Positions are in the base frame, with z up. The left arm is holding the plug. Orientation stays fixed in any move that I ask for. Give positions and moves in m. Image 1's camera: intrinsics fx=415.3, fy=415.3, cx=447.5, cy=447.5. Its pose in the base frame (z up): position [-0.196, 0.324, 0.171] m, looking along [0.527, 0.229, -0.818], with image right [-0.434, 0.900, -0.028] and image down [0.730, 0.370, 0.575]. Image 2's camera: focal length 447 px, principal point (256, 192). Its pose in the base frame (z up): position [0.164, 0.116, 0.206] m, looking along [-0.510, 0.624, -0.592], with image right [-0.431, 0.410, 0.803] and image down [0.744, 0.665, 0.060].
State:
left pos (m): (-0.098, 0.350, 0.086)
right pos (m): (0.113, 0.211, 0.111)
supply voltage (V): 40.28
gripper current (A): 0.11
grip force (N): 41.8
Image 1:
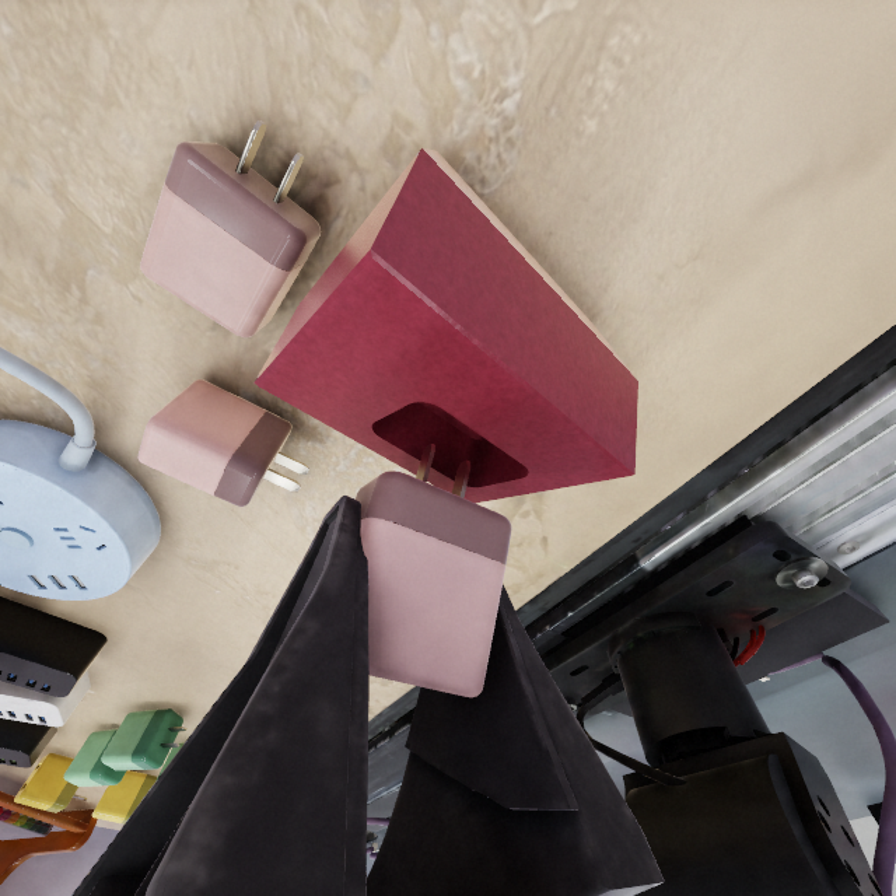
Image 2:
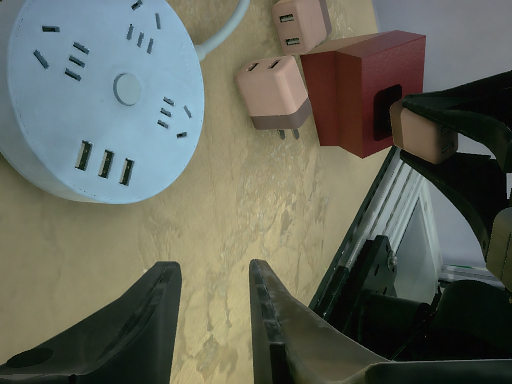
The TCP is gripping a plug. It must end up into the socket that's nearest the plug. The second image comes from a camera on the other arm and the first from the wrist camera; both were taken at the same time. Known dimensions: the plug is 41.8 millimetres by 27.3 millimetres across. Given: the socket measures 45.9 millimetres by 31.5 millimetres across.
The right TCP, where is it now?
(0.113, 0.211, 0.111)
